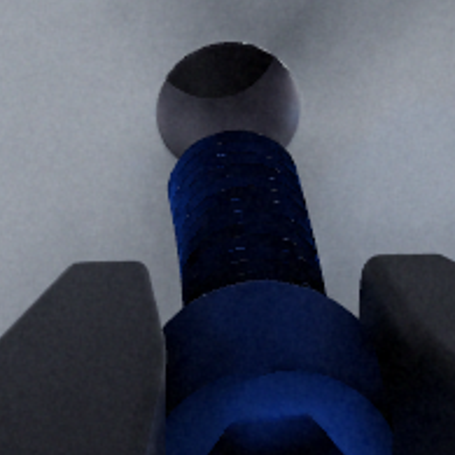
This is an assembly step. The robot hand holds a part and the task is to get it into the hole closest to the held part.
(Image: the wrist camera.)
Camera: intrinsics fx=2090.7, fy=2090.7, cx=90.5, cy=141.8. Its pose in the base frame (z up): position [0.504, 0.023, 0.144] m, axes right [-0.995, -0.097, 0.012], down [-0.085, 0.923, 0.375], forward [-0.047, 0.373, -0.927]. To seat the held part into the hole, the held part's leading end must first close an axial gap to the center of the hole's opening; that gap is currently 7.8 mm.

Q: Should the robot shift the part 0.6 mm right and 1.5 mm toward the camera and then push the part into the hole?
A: No. Swing the part's back end 7 degrees toward the camera, pivoting on its leading end. Then make that move, and slide it straight in.

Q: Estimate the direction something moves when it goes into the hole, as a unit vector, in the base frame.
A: [0.00, 0.00, -1.00]

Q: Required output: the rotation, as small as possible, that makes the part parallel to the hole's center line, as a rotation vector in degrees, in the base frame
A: [7, 1, 0]

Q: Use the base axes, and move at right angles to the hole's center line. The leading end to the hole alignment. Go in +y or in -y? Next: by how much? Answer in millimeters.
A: -y, 1.6 mm

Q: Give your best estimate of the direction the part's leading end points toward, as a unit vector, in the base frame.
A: [0.01, -0.12, -0.99]
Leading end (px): (233,182)
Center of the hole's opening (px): (228,110)
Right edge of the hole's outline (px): (299,97)
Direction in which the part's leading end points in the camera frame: [-0.01, -0.48, 0.88]
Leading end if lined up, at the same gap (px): (238,157)
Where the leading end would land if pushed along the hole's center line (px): (224,134)
